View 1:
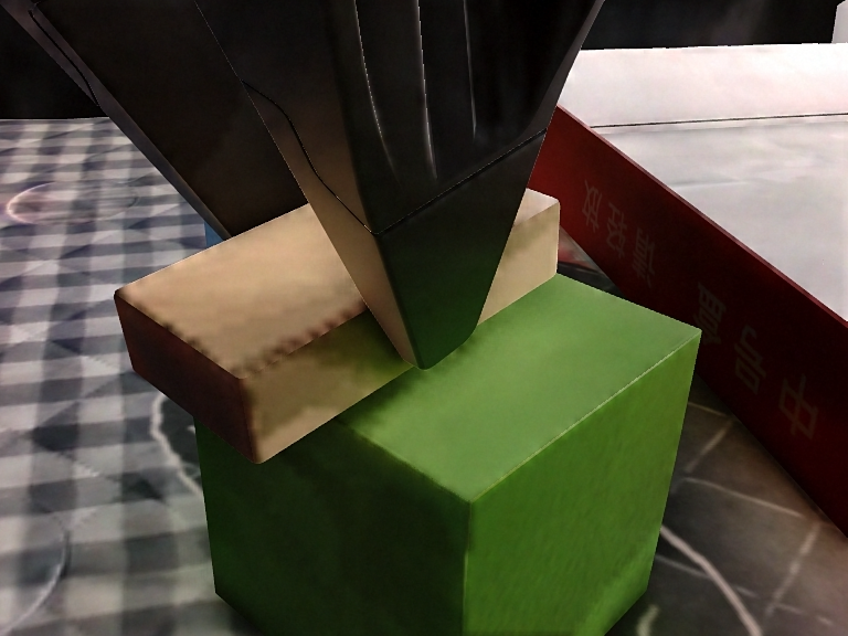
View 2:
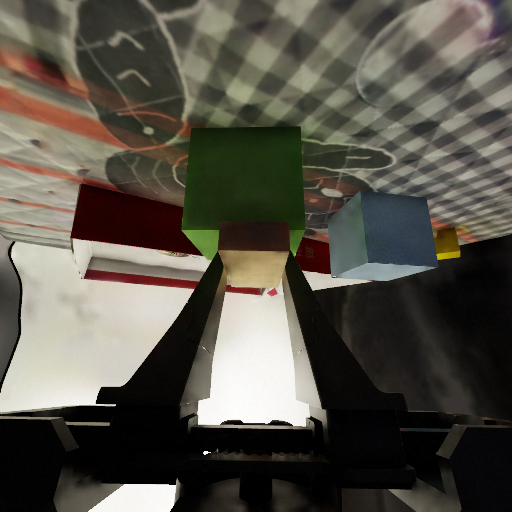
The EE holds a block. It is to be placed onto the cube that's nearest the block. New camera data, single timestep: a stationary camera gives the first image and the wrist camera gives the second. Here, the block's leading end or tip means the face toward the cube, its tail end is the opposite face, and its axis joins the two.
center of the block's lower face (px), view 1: [358, 321]
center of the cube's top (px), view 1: [445, 325]
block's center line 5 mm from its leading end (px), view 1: [356, 293]
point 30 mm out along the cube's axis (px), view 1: [454, 147]
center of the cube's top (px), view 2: [247, 248]
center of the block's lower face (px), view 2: [254, 248]
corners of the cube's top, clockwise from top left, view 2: [180, 229], [306, 230], [293, 261], [207, 260]
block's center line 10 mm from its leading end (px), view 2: [254, 266]
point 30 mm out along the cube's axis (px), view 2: [245, 299]
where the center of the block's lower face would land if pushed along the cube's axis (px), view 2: [255, 240]
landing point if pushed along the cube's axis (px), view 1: [359, 345]

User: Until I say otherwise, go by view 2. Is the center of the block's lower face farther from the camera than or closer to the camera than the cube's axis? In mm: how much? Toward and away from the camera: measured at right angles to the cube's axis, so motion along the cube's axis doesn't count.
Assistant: 14.5 mm closer

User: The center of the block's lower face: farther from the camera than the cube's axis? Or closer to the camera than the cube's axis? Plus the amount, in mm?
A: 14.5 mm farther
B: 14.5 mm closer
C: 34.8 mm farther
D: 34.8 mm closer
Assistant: B

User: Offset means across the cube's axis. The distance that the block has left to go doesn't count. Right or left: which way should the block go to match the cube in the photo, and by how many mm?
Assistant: Left, 4.4 mm

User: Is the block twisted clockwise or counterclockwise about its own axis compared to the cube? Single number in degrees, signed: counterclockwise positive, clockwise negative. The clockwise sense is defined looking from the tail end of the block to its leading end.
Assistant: -2

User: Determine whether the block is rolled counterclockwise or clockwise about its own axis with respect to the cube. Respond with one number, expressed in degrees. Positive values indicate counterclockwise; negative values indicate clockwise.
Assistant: -2

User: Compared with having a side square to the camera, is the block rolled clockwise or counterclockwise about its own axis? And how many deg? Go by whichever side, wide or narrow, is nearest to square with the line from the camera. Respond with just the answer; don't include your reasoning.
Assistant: 1° counterclockwise

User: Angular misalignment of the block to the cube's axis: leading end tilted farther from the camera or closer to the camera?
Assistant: farther

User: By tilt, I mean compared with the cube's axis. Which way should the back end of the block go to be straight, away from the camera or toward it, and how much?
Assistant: Away from the camera, 5 degrees.
